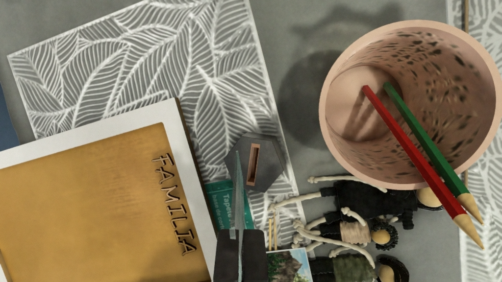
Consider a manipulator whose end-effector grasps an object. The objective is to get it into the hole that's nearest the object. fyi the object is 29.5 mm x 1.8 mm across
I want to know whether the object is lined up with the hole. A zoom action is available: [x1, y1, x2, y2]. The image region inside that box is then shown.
[160, 110, 270, 220]
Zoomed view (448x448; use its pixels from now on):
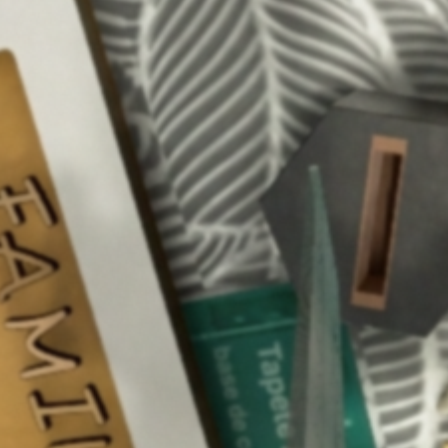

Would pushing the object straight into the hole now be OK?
No. Swing the object's back end 13° left, pivoting on its leading end. Roll it 17° clockwise, as seen from its back end. Shift the object 12.0 mm right. Then push it straight in.

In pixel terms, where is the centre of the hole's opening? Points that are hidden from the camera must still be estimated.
[378, 223]

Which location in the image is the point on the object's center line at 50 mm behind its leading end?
[323, 285]

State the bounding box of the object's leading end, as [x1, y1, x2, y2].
[309, 166, 338, 286]

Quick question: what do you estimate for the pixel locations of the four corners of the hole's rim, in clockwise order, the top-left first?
[374, 149], [402, 154], [383, 296], [355, 291]

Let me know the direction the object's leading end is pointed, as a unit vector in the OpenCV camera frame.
[-0.04, -0.13, 0.99]

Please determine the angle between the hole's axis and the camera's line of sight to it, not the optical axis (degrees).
17°

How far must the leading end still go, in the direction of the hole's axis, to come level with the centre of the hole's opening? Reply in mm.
4.7 mm

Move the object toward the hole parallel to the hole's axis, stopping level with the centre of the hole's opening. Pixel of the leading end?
[328, 222]

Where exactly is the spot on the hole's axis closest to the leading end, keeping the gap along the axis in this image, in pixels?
[374, 228]
